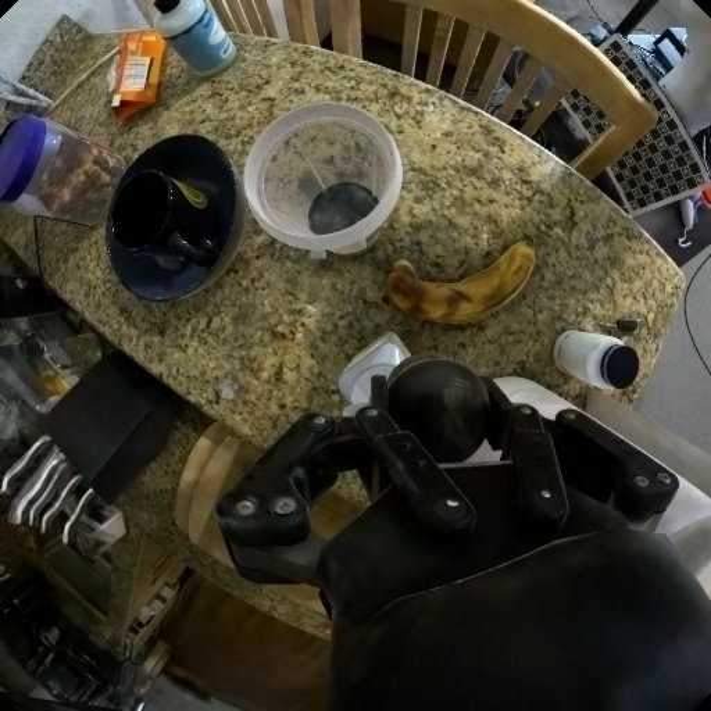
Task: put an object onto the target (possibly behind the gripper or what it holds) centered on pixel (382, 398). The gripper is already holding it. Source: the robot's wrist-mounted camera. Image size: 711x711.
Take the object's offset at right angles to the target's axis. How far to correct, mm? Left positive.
24.6 mm

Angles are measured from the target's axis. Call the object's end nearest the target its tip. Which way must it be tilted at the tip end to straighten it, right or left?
right

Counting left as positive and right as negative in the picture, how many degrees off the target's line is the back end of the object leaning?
-4.0°

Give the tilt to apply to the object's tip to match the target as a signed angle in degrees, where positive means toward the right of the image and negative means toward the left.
+4.0°

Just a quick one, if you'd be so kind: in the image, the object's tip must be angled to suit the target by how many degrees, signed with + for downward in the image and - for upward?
+4.6°

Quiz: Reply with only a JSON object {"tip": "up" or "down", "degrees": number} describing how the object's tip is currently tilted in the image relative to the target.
{"tip": "up", "degrees": 4.6}

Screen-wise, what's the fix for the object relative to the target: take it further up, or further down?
Take it further down on the screen.

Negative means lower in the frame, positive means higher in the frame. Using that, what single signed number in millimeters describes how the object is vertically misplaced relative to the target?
+12.8 mm

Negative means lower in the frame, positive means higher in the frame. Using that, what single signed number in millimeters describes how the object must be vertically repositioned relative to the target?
-12.8 mm
